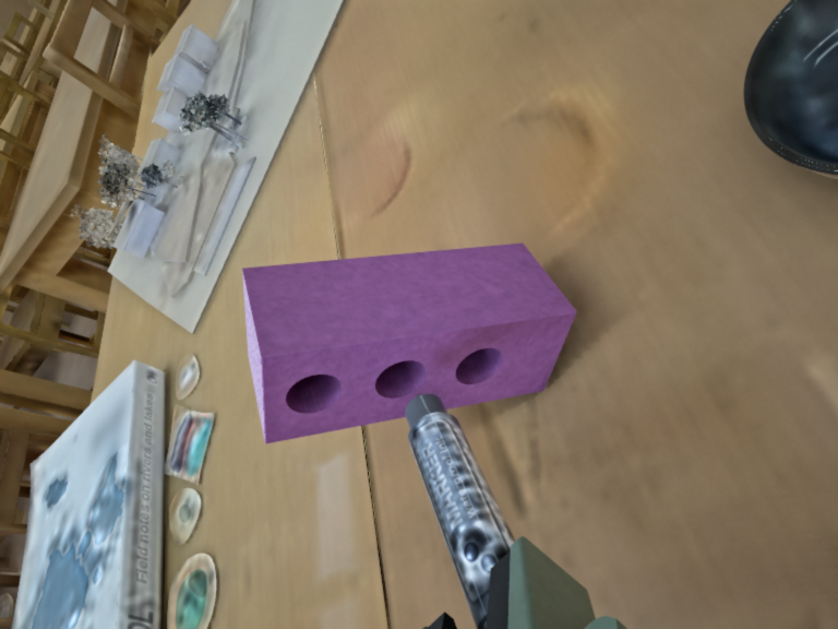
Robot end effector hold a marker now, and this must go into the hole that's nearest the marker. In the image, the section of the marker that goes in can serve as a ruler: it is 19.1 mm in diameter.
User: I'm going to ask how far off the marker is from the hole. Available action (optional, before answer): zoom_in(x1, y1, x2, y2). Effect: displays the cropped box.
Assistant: zoom_in(280, 290, 590, 600)
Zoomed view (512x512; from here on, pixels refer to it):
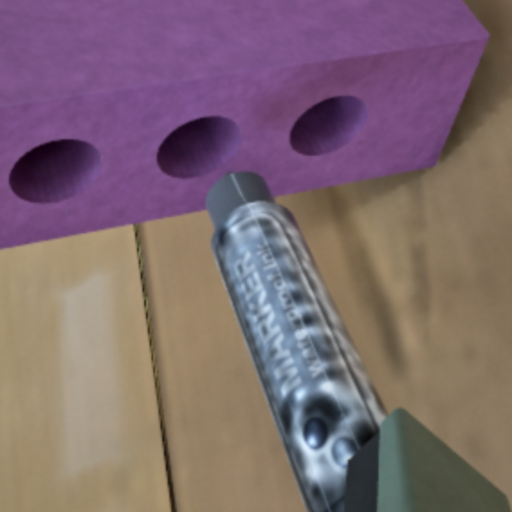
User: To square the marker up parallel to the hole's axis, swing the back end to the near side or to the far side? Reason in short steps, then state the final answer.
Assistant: If it were straight, the marker would be seen about 54° from end-on
It's seen about 45° from end-on
Its back end leans 54 - 45 = 9° to the near side, so its leading end points to the far side
Final answer: far side
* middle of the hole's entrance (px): [199, 148]
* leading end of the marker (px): [227, 175]
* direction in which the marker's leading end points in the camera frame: [-0.28, -0.55, 0.79]
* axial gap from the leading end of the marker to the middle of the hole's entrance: 10.2 mm
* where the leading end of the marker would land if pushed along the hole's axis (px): [213, 142]
